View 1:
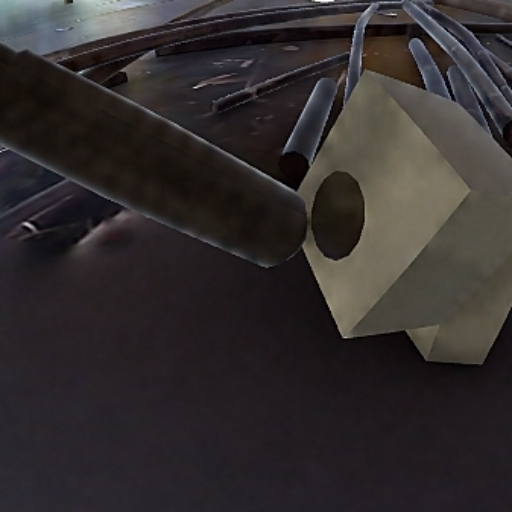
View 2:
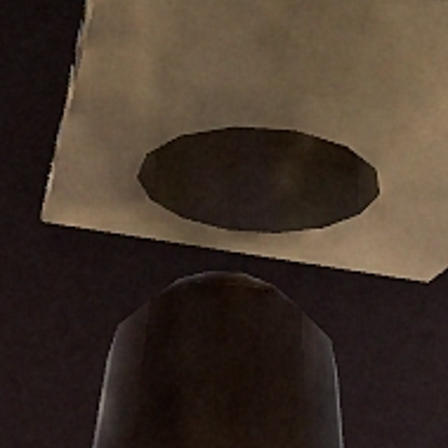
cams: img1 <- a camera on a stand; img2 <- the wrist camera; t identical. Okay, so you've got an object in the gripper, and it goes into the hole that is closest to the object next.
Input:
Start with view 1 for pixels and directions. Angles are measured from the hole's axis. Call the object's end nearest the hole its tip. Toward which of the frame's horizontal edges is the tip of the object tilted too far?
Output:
Toward the bottom edge
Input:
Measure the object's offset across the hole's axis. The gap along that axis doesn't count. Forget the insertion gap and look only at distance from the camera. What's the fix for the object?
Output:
Move it toward the camera.
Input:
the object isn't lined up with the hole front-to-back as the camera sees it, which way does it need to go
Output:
forward, toward the camera
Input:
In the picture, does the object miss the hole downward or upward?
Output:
It misses downward in the picture.
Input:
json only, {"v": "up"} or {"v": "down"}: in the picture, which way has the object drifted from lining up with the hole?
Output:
{"v": "down"}
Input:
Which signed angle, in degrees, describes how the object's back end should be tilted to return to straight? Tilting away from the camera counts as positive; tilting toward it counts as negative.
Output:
+11°
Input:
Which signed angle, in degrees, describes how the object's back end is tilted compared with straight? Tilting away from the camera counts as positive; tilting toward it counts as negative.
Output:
-11°
